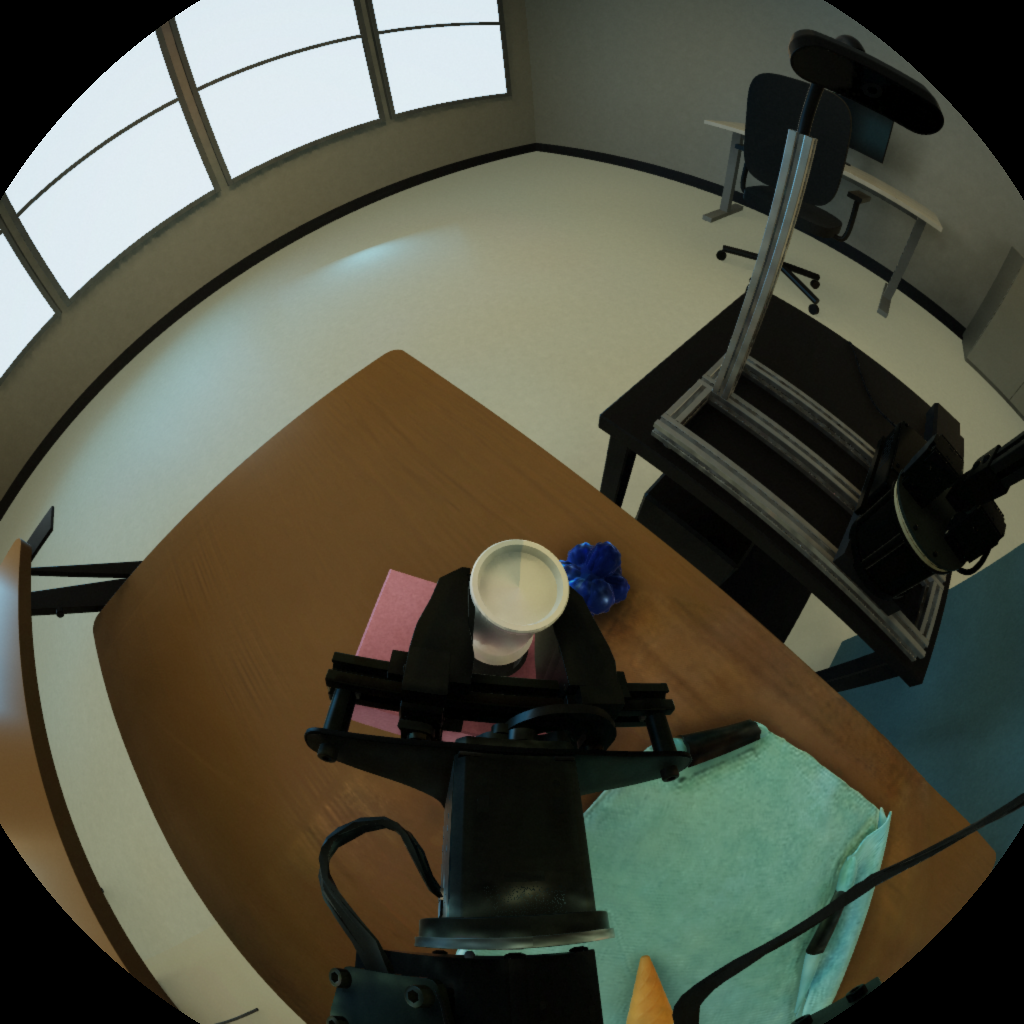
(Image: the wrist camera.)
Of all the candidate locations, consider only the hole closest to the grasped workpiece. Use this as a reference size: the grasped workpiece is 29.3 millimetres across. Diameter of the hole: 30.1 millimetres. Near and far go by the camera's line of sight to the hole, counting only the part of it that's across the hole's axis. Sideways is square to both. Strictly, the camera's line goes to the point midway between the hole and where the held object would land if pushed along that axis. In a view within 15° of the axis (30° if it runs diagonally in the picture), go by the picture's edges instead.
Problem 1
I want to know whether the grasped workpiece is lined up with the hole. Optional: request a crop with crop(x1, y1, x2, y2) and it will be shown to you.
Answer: crop(360, 450, 620, 710)
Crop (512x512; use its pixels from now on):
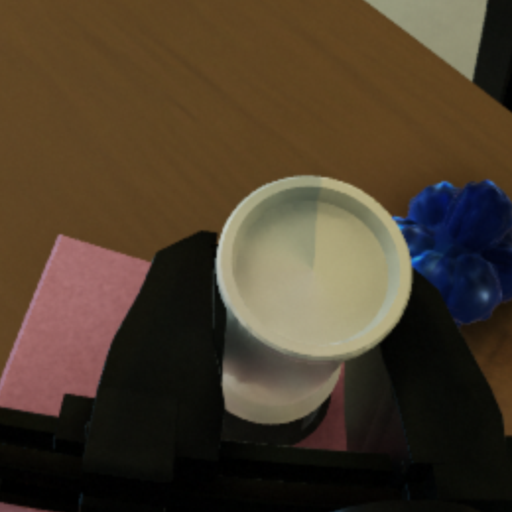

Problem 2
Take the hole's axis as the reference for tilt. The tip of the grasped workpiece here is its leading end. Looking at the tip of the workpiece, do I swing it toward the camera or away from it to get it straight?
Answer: Toward

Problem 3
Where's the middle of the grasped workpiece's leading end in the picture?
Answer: (268, 353)

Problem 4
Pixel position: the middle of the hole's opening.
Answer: (254, 377)

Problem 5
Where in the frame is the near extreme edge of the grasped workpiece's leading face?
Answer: (235, 416)

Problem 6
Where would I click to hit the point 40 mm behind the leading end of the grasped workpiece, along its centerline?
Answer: (305, 285)

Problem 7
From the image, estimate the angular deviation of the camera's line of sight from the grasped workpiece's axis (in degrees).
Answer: 17°

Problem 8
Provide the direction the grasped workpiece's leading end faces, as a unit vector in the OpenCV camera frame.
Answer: [-0.18, 0.52, 0.84]

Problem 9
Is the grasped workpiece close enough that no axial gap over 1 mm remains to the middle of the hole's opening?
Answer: No

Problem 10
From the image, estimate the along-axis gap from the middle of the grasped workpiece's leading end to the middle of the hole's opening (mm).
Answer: 10.2 mm

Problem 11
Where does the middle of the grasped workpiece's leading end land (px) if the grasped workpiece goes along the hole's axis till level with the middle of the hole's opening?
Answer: (256, 376)

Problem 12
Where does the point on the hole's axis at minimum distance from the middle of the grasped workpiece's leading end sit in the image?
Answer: (266, 354)

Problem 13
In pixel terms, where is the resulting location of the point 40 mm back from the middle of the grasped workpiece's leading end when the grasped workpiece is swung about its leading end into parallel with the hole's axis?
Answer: (329, 234)
